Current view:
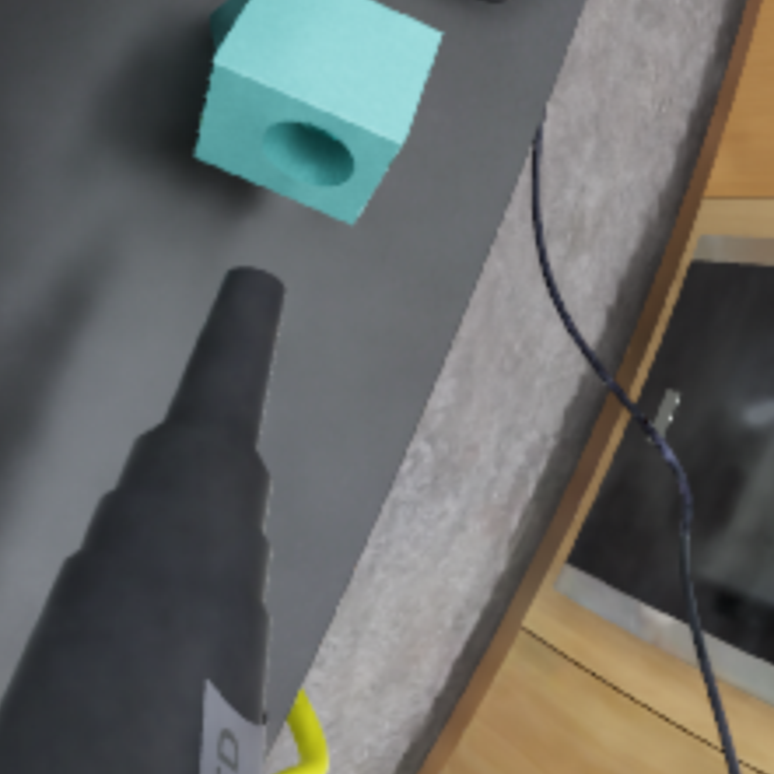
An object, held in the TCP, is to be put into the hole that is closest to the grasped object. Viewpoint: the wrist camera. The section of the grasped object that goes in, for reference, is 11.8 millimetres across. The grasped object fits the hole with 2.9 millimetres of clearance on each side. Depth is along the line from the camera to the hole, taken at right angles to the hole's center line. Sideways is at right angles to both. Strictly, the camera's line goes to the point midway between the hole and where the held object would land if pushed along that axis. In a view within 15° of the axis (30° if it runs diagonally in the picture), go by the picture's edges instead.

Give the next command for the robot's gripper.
Tilt the object's tail end 5.0 deg left and 6.2 deg farther from the camera, pivoting on its leading end. Shift the object 4.3 mm farther from the camera. Then guide it straight in.

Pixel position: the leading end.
(254, 285)

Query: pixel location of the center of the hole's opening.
(307, 155)

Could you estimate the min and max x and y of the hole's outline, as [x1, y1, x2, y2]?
[261, 121, 354, 186]

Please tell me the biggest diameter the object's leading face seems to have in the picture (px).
66 px

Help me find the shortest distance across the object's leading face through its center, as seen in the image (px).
34 px

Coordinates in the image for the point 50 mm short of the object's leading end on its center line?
(166, 609)

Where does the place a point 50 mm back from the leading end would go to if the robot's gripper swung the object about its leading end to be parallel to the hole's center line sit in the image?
(132, 599)
